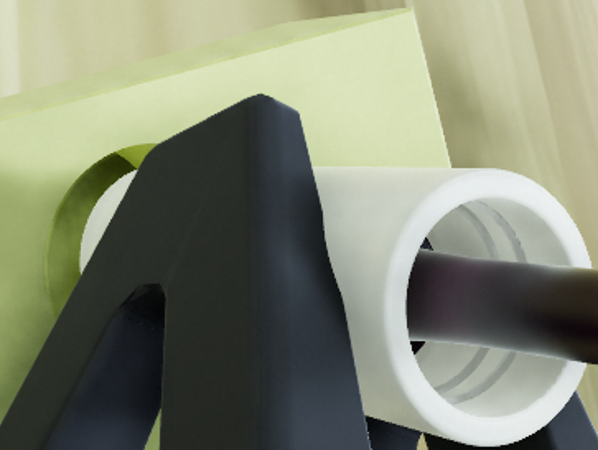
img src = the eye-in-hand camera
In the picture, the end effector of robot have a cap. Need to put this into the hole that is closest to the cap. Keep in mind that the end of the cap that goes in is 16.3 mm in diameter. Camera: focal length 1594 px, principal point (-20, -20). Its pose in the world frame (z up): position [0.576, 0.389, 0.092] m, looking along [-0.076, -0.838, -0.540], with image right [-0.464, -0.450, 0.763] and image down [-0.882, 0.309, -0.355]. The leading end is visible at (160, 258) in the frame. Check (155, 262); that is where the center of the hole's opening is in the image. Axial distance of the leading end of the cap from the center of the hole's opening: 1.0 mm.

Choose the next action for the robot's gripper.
Tilt the cap's tail end 5° to the near side, pivoting on its leading end. Then slide it straight in.

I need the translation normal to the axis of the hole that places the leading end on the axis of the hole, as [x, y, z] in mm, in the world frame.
[-0.4, 0.2, -0.1]

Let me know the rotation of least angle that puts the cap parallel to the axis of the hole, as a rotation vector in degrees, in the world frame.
[-5, 2, -2]

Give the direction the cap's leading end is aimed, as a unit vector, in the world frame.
[0.04, -0.56, -0.83]

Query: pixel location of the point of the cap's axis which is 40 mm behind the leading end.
(487, 305)

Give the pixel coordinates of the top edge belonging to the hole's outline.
(175, 145)

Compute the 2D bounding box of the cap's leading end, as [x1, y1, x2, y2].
[77, 164, 239, 353]

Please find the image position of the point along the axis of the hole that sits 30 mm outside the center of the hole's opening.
(342, 298)

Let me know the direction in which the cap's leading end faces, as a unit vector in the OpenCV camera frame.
[-0.40, 0.09, 0.91]

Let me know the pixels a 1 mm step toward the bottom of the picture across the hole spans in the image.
11.8

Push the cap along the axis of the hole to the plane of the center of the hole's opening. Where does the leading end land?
(155, 257)
